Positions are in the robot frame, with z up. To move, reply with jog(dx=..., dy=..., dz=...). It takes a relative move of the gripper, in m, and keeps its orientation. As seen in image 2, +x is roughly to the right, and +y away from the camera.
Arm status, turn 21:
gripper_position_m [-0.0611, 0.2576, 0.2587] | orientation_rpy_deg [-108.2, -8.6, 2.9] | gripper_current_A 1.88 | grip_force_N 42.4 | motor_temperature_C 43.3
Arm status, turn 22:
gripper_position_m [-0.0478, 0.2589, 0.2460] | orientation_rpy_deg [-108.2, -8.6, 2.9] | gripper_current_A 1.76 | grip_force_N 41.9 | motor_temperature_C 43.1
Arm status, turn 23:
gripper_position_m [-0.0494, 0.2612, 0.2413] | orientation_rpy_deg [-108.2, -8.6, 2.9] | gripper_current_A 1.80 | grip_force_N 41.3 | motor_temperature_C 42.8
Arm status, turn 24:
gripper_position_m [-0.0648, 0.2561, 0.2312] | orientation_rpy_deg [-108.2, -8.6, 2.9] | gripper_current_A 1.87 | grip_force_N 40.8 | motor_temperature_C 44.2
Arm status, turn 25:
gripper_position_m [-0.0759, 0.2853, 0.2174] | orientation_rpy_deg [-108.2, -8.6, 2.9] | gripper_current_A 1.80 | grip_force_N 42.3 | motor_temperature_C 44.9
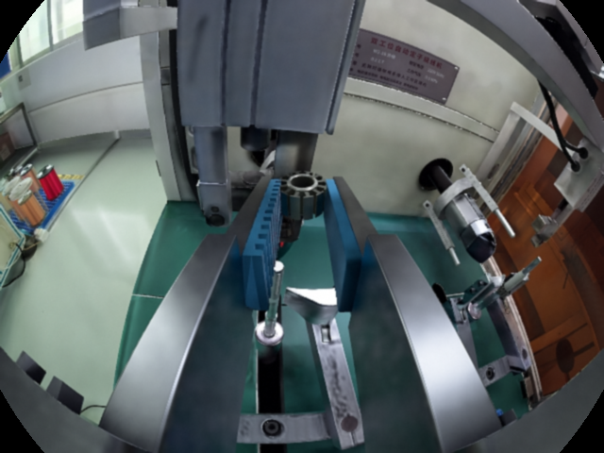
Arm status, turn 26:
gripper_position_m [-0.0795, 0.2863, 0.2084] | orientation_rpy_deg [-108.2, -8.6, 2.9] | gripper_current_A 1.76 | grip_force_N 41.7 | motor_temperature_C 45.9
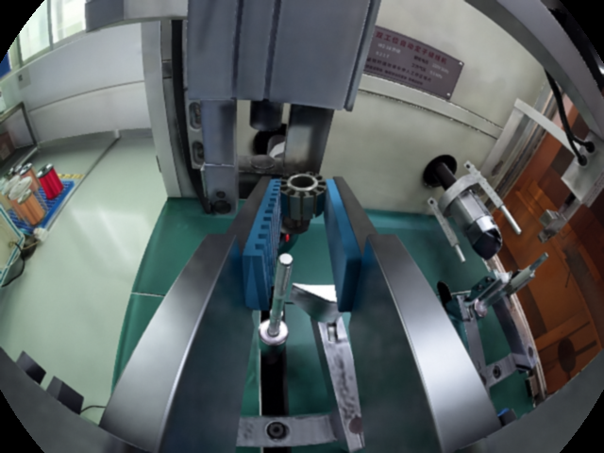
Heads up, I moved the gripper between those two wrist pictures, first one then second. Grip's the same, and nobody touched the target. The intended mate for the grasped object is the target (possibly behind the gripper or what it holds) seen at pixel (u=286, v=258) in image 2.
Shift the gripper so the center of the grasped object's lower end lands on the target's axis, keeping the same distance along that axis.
jog(dx=-0.0026, dy=-0.0023, dz=0.0000)
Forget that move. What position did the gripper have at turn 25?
[-0.0759, 0.2853, 0.2174]
